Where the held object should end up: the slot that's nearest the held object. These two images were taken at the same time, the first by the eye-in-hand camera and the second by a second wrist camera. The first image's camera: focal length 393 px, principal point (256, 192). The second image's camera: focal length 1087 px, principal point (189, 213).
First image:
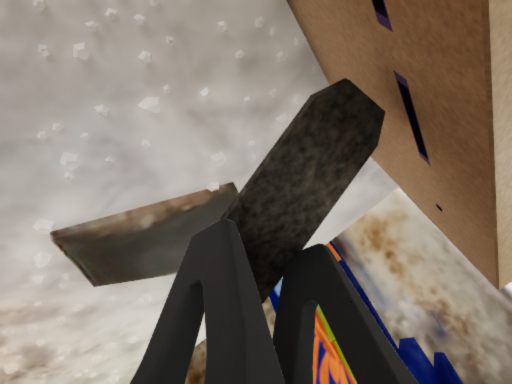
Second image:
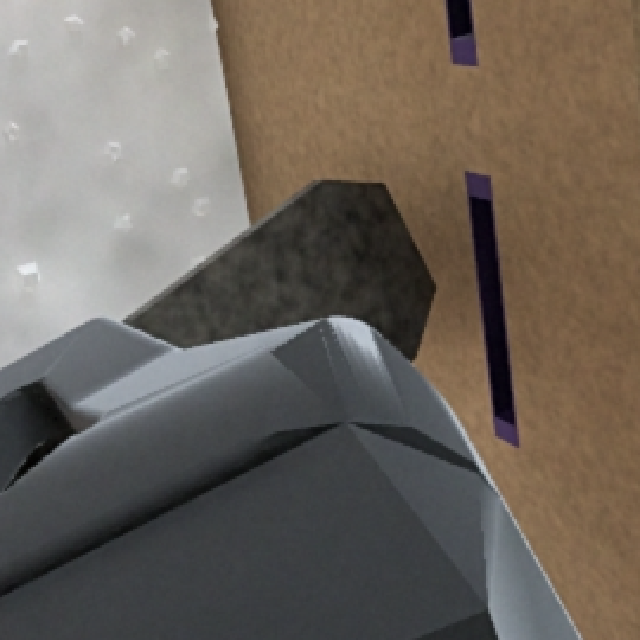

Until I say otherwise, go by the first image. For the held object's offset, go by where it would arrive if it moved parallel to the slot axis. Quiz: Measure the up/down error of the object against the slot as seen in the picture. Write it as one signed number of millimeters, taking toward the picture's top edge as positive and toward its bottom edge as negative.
+13.1 mm

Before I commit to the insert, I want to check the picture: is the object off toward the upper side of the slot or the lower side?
It's off toward the upper side in the picture.

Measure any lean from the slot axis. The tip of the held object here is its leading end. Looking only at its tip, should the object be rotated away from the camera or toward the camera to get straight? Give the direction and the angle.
Away from the camera, 6°

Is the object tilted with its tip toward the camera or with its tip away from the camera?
It's tilted 6° with its tip toward the camera.

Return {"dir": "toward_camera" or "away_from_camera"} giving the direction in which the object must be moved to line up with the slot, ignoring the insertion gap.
{"dir": "away_from_camera"}

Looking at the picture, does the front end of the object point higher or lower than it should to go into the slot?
higher
